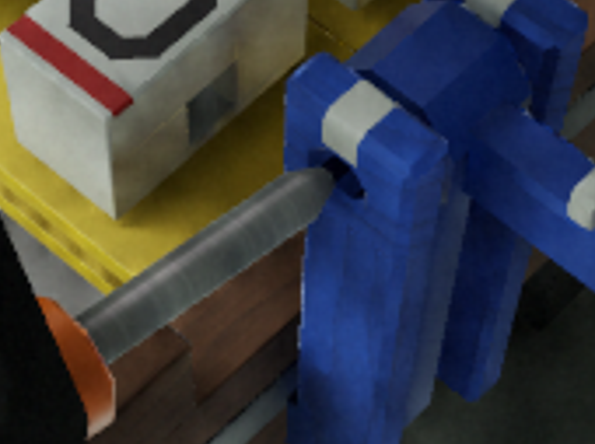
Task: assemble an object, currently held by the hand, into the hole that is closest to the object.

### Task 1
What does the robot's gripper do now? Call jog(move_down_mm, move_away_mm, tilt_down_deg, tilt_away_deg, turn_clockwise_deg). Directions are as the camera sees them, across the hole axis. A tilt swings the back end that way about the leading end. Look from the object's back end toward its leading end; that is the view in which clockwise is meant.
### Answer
jog(1.0, 3.0, 6, 2, 0)
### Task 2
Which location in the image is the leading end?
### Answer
(327, 177)
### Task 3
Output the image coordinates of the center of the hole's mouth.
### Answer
(337, 180)
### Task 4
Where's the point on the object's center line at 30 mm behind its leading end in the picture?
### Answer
(114, 325)
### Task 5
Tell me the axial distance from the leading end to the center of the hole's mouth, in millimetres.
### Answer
2.1 mm
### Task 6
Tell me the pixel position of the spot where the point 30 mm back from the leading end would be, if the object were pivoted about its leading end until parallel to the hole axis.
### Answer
(131, 351)
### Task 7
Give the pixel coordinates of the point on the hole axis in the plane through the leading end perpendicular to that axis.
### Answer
(324, 192)
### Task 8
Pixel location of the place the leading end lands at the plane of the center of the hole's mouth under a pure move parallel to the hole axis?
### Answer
(340, 165)
